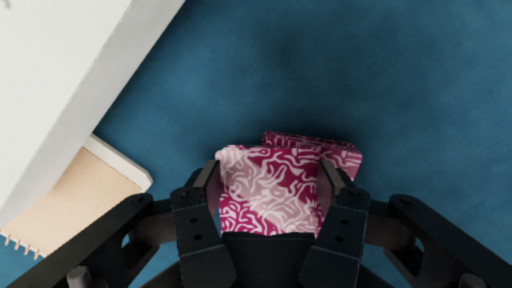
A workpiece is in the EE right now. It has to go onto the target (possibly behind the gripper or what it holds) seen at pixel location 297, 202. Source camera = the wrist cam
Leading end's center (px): (270, 214)
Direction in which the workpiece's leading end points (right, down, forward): [0.05, -0.22, 0.97]
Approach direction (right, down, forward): [0.10, -0.47, 0.88]
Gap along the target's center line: 13 mm
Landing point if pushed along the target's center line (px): (271, 200)
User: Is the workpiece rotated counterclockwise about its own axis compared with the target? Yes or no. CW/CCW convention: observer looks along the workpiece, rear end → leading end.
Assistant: Yes
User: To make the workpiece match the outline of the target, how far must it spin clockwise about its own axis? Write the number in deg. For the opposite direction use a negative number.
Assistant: +10.0
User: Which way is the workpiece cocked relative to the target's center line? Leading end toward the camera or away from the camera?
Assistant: Away
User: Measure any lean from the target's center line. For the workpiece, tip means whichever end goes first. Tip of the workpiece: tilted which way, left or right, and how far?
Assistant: 3.3° to the left
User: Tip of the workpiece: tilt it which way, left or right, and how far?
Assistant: 3.3° to the right
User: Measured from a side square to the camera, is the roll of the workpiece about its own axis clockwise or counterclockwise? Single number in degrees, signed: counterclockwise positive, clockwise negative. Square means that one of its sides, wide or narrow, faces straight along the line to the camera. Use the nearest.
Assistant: -1.5
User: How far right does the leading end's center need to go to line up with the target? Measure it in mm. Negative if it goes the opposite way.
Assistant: +17
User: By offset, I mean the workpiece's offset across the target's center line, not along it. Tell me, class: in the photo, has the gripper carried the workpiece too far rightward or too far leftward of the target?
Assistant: It has carried it too far leftward.
